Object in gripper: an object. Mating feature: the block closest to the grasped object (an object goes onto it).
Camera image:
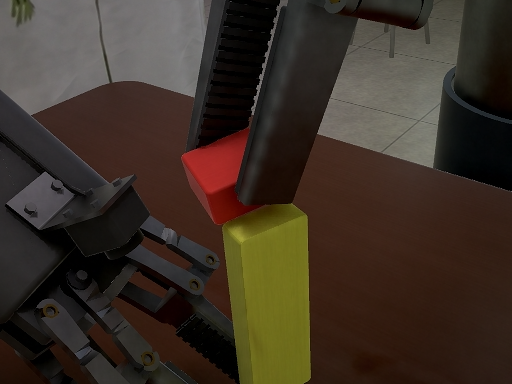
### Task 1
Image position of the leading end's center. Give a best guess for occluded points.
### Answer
(238, 190)

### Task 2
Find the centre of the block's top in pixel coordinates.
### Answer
(264, 218)

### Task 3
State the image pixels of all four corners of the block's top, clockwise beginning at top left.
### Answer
(221, 222), (286, 196), (308, 213), (240, 241)

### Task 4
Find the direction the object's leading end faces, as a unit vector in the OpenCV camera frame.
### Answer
[0.18, 0.77, 0.61]

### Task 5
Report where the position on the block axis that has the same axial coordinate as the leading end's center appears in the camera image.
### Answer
(264, 211)

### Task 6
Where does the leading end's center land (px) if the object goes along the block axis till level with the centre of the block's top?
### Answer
(239, 197)

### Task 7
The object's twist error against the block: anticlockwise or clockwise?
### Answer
The twist error is clockwise.

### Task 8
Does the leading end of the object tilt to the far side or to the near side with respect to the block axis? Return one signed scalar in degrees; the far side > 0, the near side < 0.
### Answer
5

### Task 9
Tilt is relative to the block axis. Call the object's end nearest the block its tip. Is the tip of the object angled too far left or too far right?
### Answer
Too far right

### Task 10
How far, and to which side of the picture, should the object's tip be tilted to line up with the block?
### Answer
8° to the left

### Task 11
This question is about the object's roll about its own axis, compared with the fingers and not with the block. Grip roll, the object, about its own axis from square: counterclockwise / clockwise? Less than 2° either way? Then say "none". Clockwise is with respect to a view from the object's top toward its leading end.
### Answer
Clockwise

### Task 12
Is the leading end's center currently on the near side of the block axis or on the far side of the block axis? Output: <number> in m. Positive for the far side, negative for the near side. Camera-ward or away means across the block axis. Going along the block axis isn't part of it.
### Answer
0.0149

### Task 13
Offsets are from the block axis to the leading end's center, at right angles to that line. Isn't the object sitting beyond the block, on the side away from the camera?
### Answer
Yes
